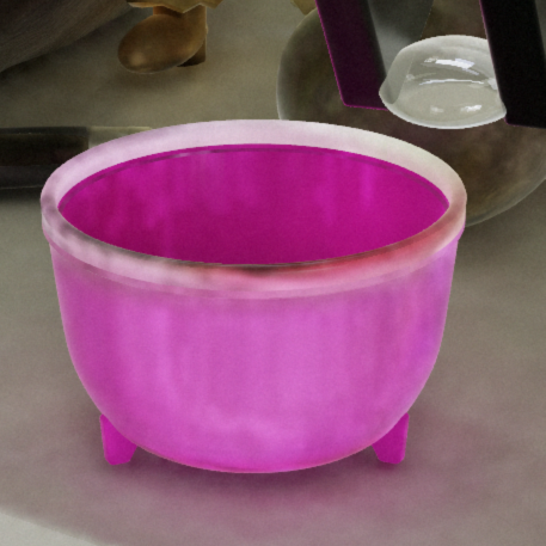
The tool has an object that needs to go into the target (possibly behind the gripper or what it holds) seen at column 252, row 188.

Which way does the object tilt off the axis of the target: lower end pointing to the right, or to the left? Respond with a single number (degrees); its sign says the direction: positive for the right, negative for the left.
2

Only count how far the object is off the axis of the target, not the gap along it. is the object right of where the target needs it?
yes

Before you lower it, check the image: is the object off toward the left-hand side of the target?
No

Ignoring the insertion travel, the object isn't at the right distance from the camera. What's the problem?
It's too close to the camera.

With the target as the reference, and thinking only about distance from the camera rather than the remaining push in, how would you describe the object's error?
Closer to the camera than the target

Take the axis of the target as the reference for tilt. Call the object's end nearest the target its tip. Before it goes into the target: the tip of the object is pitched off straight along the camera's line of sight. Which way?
Away from the lens

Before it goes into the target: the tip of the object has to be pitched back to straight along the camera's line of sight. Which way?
Toward the lens
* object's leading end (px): [453, 104]
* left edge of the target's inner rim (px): [55, 187]
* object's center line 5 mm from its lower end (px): [452, 70]
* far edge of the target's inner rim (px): [258, 122]
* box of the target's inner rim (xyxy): [55, 123, 450, 262]
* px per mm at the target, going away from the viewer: 2.6
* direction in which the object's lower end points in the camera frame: [0.07, 0.87, 0.49]
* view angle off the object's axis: 64 degrees
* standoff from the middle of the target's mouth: 15 mm
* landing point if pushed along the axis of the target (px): [451, 209]
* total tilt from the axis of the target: 7 degrees
